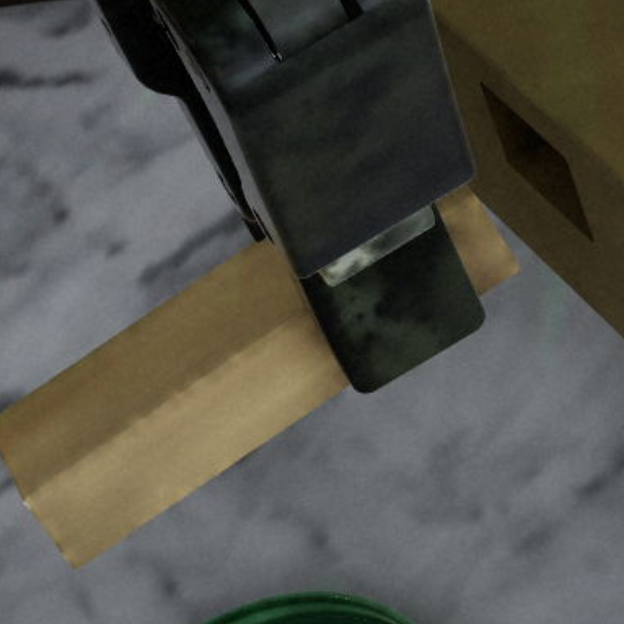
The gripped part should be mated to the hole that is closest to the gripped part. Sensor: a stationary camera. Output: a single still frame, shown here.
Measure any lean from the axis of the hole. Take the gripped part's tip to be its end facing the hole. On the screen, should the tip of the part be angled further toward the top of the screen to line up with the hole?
No
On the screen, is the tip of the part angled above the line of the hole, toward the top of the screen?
Yes
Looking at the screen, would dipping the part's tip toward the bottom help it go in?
Yes
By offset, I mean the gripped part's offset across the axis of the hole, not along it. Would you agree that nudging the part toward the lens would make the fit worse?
No
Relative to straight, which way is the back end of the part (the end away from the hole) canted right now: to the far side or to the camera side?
Far side
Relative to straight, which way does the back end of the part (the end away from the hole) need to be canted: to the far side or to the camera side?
Camera side
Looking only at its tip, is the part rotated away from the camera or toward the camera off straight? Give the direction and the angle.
Toward the camera, 9.5°
